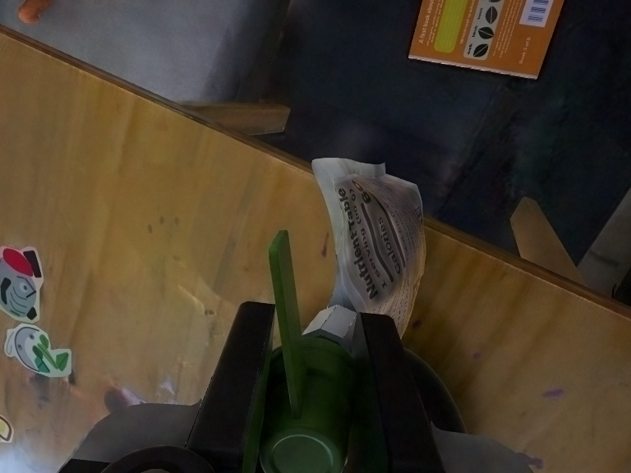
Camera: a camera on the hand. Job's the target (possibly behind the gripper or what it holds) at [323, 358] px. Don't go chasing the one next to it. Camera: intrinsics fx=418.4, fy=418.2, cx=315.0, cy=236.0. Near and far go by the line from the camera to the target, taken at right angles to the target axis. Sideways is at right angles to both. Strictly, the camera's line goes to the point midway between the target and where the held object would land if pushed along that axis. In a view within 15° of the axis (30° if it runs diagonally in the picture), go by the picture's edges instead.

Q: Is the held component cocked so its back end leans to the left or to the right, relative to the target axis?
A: right
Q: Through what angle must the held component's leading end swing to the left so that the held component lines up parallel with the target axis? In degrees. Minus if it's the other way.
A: -13
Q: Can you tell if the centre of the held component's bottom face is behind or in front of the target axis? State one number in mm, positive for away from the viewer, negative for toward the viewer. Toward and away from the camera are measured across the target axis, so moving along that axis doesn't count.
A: 2.2
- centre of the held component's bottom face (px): (312, 377)
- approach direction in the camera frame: [0.32, -0.23, 0.92]
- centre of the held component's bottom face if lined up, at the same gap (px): (317, 369)
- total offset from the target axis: 2.2 mm
